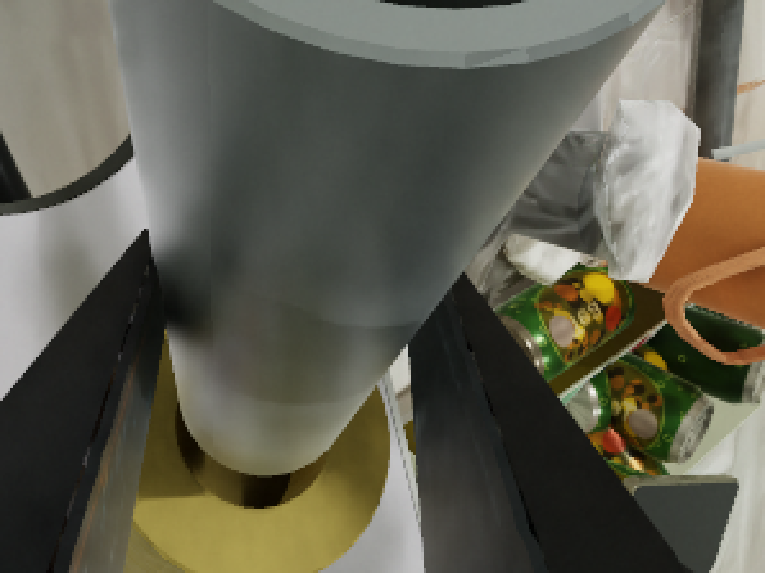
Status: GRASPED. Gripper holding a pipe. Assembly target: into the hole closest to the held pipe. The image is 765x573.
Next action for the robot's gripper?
Swing the pipe's rear end 13 degrees to the right and 5 degrees toward the top of the picture, pivoting on its leading end. Shift the pipe 2.2 mm to the right and 0.9 mm toward the bottom of the picture. Then slide it straight in.
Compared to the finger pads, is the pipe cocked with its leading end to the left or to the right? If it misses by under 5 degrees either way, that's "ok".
ok
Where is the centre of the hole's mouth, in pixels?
[255, 424]
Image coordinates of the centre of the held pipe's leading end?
[265, 386]
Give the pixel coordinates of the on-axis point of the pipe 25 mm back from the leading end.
[281, 320]
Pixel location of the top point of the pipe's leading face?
[268, 304]
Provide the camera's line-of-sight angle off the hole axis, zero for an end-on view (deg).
22 degrees
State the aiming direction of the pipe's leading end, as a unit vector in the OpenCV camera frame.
[-0.11, 0.44, 0.89]
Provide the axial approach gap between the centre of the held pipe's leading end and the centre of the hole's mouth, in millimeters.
12.6 mm
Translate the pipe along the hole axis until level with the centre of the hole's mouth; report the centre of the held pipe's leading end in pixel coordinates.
[240, 415]
